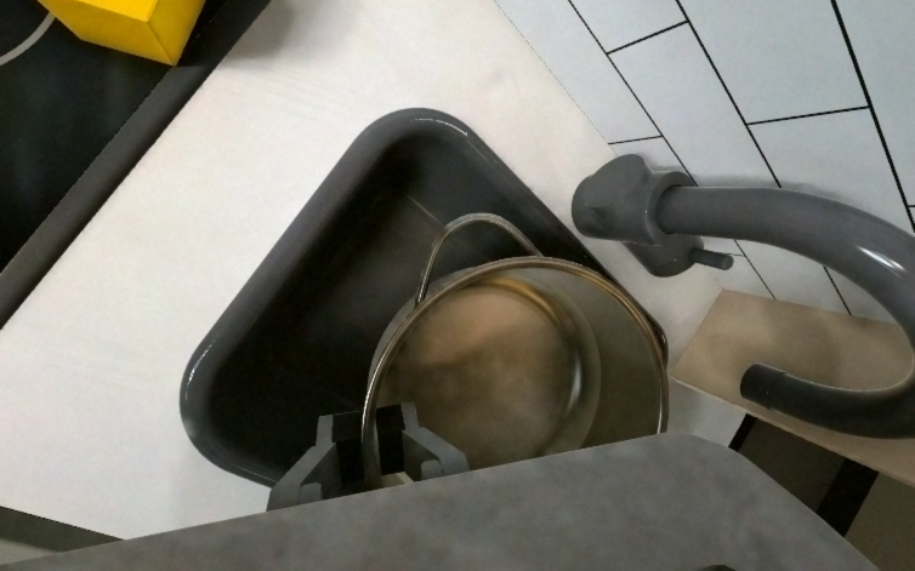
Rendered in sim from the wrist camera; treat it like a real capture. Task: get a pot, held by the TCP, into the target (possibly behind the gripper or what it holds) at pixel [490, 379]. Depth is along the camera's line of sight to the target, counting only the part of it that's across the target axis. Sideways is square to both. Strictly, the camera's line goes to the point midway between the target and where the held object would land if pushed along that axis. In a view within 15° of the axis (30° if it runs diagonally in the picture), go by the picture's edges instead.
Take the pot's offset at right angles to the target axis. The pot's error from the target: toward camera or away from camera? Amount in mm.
Toward camera, 11.1 mm.
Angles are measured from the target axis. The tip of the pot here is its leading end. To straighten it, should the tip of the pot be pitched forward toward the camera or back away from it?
The tip should be pitched forward toward the camera.
